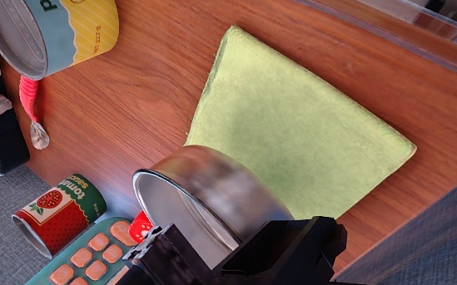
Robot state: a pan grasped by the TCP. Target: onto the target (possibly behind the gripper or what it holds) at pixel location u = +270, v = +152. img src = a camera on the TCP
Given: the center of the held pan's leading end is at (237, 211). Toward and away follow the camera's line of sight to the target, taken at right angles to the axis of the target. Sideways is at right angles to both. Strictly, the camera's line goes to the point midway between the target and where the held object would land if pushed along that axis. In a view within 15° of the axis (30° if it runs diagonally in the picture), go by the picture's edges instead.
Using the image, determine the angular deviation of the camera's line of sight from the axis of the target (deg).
43°

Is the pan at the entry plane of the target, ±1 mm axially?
No

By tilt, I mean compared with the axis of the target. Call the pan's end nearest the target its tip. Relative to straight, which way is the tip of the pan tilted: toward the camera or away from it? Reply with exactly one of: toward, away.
toward

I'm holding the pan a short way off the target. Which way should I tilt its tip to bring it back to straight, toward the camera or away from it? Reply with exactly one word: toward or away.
away

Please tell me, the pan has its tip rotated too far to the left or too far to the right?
Too far to the right.

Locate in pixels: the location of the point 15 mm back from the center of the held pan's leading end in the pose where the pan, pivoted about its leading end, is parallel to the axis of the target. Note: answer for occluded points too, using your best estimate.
(221, 231)

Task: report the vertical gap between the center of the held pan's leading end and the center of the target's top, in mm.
39 mm

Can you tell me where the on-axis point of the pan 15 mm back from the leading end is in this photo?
(218, 231)

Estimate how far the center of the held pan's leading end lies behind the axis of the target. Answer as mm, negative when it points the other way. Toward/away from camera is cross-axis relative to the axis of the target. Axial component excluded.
12

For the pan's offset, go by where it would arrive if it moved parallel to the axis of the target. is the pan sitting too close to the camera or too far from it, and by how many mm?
too far from the camera, 12 mm

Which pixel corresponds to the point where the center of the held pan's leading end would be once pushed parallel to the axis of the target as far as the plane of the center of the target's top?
(269, 169)

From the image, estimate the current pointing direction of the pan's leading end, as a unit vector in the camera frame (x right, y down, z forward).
[0.66, -0.57, 0.49]
